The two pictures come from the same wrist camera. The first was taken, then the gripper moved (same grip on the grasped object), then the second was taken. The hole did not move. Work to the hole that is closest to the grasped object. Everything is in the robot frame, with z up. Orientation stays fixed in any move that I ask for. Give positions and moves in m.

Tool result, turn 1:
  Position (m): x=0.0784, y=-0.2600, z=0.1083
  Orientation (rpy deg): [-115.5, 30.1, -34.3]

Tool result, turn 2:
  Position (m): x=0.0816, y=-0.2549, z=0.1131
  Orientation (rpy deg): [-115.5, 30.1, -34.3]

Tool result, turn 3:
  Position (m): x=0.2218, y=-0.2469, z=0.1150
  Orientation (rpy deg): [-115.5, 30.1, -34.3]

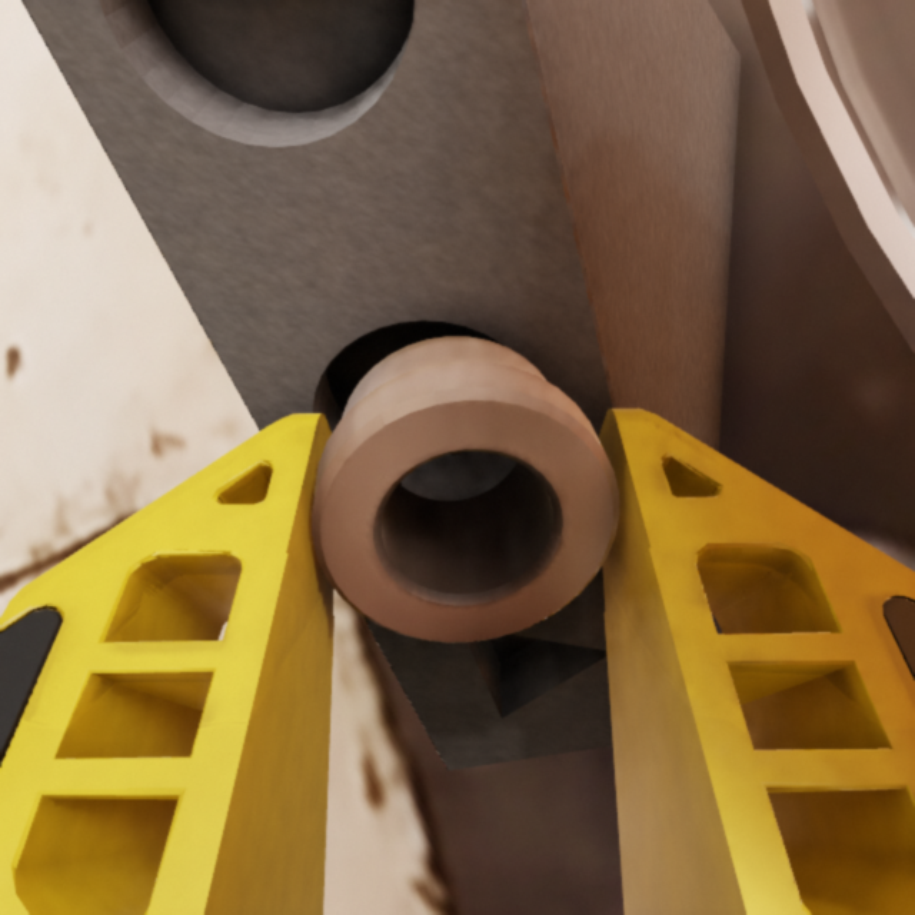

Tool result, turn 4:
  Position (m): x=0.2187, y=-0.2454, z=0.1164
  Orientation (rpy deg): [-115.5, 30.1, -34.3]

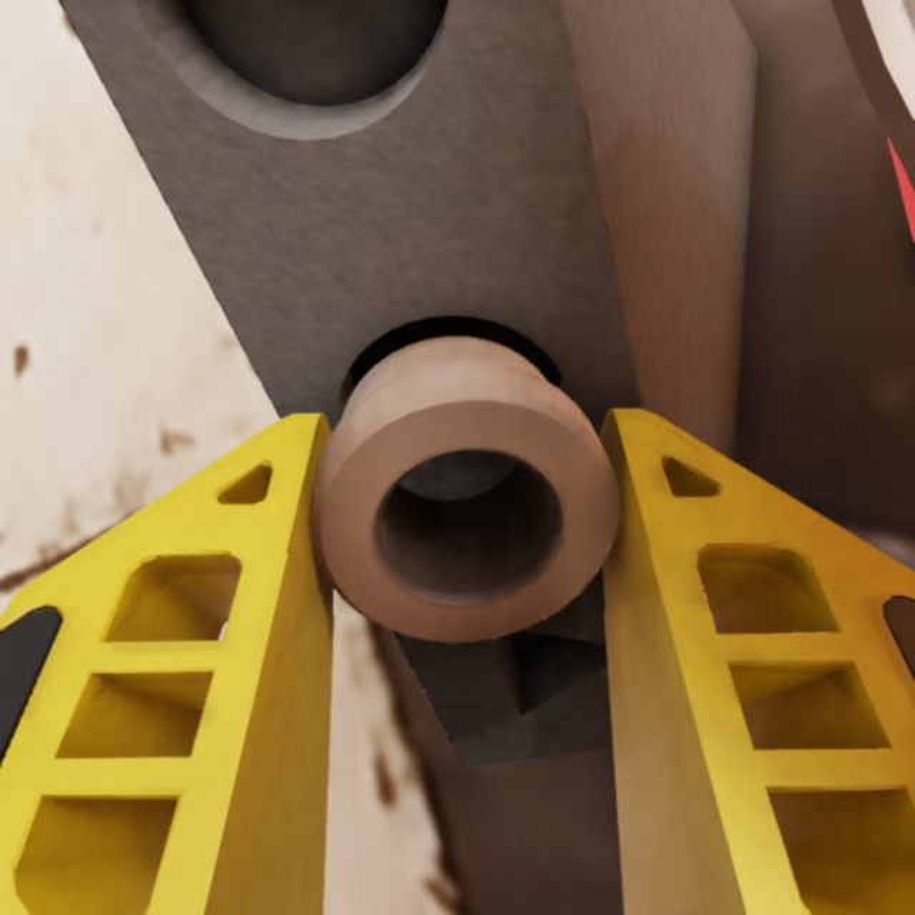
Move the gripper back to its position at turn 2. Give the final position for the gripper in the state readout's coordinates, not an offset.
x=0.0816, y=-0.2549, z=0.1131

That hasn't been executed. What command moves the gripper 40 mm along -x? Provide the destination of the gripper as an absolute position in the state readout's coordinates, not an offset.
x=0.1787, y=-0.2454, z=0.1164
